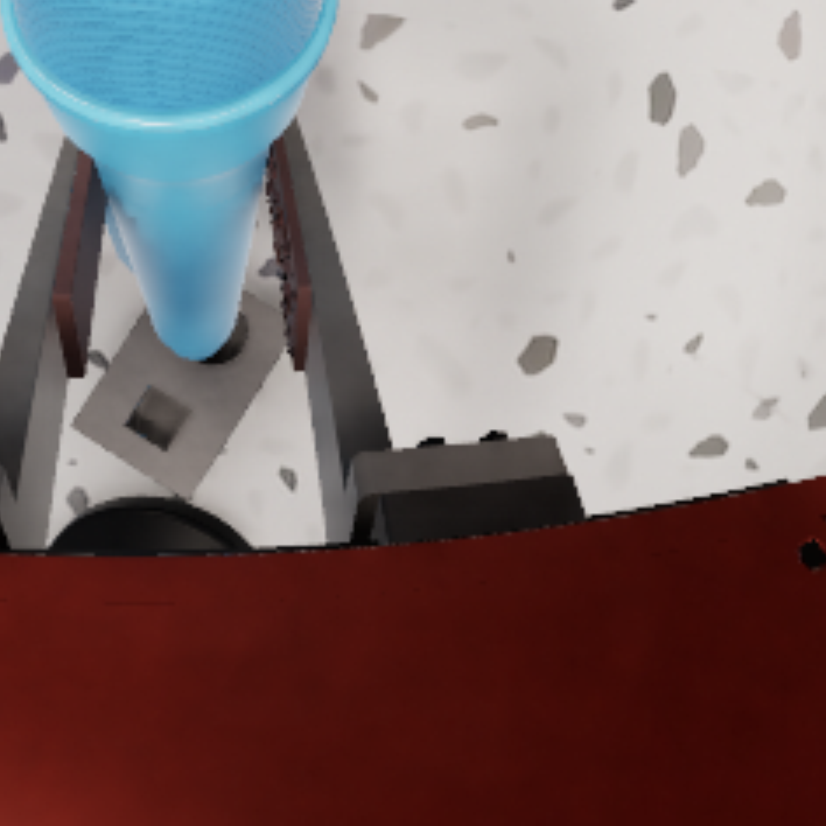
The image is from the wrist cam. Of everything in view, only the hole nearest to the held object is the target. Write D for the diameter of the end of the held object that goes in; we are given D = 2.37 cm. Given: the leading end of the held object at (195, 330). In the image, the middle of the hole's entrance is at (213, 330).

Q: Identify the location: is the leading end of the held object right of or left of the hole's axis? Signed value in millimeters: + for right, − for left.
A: -7
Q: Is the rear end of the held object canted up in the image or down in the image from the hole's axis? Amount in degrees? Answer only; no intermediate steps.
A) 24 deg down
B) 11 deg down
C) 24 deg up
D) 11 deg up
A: D
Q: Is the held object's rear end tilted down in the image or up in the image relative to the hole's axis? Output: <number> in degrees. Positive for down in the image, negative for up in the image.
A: -11
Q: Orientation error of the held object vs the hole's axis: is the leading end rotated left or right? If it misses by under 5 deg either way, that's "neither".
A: neither
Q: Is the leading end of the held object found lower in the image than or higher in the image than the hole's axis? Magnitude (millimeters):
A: 0 mm
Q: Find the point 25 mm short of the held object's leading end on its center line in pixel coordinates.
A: (193, 312)
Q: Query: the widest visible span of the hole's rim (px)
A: 70
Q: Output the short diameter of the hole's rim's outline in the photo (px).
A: 69
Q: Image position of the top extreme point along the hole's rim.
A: (213, 295)
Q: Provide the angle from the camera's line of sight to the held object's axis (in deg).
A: 15
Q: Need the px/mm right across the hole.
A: 2.7
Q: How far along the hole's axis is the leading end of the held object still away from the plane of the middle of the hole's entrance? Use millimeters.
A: Hard to tell when looking along the axis: about 0 to 17 mm. A side view would settle it.
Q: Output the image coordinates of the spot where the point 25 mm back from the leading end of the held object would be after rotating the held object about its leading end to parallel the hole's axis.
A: (193, 326)
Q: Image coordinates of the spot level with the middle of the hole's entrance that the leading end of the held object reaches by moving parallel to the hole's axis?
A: (195, 331)
